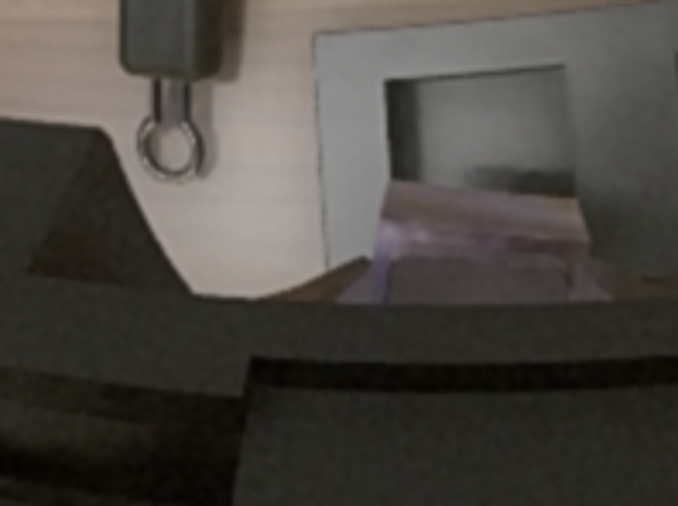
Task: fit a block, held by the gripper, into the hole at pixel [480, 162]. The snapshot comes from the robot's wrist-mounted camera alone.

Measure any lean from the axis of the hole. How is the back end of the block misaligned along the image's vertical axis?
Tilted down
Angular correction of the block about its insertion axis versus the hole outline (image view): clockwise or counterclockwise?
counterclockwise
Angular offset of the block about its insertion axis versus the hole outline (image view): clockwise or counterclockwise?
clockwise
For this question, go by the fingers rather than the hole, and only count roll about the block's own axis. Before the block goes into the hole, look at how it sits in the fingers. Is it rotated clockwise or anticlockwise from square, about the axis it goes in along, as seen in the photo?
It's rotated clockwise from square.
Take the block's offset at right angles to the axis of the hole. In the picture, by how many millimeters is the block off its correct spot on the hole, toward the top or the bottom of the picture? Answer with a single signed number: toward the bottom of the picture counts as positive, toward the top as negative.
+19.3 mm
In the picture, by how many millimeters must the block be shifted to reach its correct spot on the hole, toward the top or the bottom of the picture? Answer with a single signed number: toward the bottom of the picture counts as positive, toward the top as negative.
-19.3 mm
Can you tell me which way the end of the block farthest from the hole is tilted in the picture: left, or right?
Right
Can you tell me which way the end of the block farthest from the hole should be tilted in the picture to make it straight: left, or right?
Left
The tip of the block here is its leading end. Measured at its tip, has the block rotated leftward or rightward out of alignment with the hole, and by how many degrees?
Leftward, 7.1°
